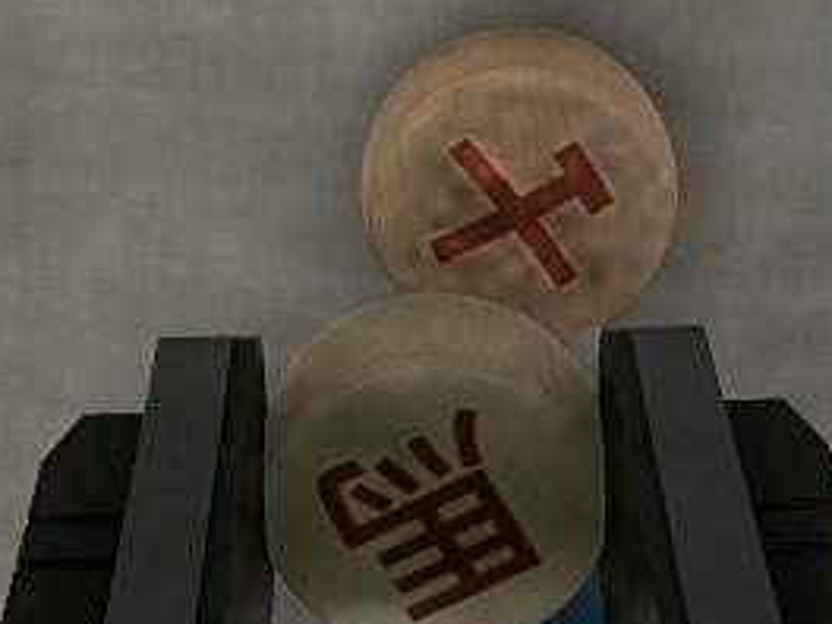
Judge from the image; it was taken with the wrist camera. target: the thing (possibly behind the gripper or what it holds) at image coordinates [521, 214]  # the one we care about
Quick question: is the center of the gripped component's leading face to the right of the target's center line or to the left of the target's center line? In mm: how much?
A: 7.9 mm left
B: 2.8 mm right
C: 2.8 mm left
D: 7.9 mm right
A

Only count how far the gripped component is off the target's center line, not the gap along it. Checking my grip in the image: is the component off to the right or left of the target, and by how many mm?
Left, 7.9 mm

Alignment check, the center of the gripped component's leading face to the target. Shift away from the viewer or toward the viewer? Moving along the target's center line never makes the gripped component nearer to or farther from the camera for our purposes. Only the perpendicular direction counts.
toward

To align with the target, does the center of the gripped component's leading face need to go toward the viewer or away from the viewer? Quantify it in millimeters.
toward, 9.6 mm

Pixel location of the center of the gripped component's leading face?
(432, 434)

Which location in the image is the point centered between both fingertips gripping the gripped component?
(436, 499)

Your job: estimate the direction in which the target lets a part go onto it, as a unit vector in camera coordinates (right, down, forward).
[-0.01, -0.39, 0.92]

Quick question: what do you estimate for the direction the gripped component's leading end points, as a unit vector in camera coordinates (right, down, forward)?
[-0.01, -0.39, 0.92]

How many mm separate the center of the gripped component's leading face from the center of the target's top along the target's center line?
15.8 mm

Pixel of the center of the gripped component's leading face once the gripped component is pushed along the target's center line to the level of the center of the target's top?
(429, 329)

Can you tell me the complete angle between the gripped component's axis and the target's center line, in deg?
0.2 deg
